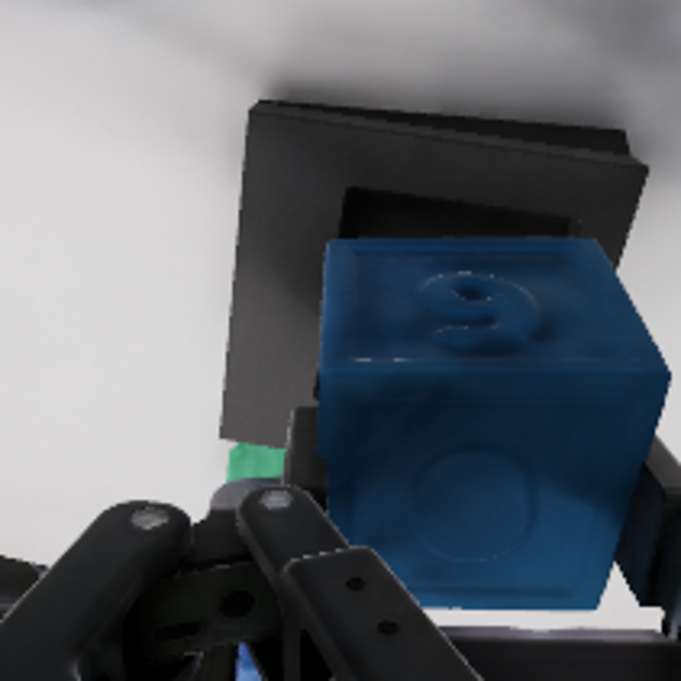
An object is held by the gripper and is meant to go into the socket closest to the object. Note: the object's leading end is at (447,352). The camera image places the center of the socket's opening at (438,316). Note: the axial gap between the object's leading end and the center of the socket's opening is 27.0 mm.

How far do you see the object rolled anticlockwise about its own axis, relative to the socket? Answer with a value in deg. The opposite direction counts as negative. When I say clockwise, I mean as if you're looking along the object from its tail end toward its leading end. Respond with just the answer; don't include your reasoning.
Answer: 8

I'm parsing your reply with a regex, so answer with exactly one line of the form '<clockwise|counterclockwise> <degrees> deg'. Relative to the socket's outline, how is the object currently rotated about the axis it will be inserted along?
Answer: counterclockwise 8 deg

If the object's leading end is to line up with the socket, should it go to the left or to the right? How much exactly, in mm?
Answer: 1 mm left

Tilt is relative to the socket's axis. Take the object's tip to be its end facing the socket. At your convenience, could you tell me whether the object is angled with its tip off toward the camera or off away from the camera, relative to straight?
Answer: Toward

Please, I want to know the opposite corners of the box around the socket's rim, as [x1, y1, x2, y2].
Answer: [312, 184, 583, 432]

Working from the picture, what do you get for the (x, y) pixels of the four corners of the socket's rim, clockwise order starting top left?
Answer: (345,184), (583,219), (520,432), (312,399)

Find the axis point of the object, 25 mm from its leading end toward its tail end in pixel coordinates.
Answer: (458,414)

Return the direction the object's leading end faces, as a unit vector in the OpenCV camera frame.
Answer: [0.06, -0.64, 0.77]

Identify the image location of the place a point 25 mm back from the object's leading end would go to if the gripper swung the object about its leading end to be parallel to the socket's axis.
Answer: (454,396)

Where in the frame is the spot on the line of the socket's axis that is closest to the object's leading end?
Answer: (444,353)

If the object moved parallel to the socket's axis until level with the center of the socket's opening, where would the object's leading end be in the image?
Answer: (440,315)

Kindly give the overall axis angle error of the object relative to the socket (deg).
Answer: 10
